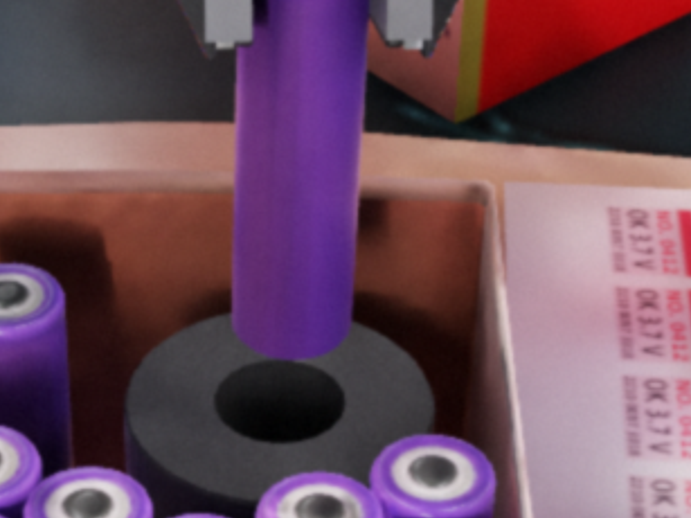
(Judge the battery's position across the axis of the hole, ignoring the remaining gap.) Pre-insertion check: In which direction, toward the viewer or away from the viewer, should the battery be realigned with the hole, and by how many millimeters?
Away from the viewer, 4.5 mm
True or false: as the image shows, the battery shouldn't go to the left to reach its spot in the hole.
False
